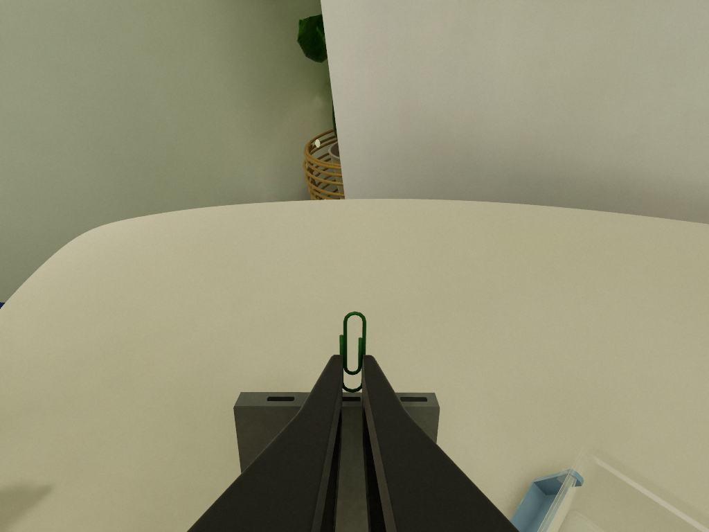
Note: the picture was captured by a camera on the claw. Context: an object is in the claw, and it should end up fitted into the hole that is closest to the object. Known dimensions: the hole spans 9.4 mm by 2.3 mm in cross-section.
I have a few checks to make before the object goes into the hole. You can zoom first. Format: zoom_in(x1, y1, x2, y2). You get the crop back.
zoom_in(270, 300, 430, 460)
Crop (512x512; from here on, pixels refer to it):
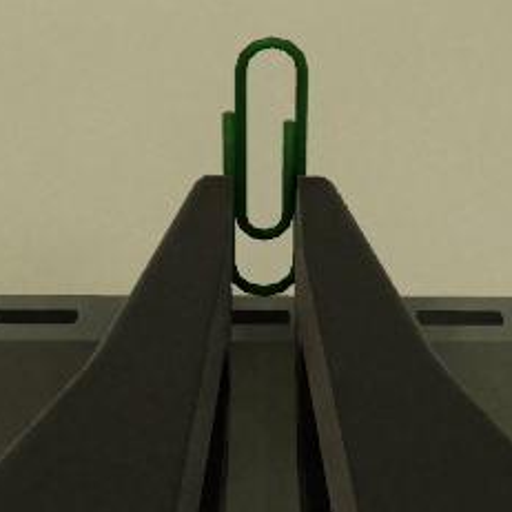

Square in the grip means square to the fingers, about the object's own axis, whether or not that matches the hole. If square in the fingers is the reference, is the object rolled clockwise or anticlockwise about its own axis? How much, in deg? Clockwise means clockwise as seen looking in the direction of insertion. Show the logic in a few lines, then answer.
Across its leading end, its midline runs from (235, 296) to (292, 295)
Square in the fingers, that would run from (235, 295) to (292, 296)
So it's rolled about 1° anticlockwise
Answer: 1° anticlockwise

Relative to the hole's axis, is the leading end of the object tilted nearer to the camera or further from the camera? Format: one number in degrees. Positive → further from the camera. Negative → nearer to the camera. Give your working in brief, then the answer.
Leading end at (263, 296)
20 mm back along its center line: (265, 124)
If it were straight, that would be at (265, 119)
The difference has a component of 4.1 px nearer to the camera
At about 5.26 px/mm, that's 4.1 / 5.26 = 0.8 mm
Its back end leans asin(0.8 / 20) = 2° that way, so its leading end points further from the camera
Answer: 2

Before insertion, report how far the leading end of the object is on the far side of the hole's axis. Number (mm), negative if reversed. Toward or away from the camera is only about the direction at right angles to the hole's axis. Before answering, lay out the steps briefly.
Leading end at (263, 296), hole at (247, 317)
Gap along the axis ≈ 5.7 mm
Pushed straight in, it lands at (263, 342)
Its miss has a component of 25.2 px nearer to the camera
Scale that way ≈ 6.51 px/mm
Offset = 25.2 / 6.51 = 3.9 mm
Answer: -3.9
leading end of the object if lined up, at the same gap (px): (247, 271)
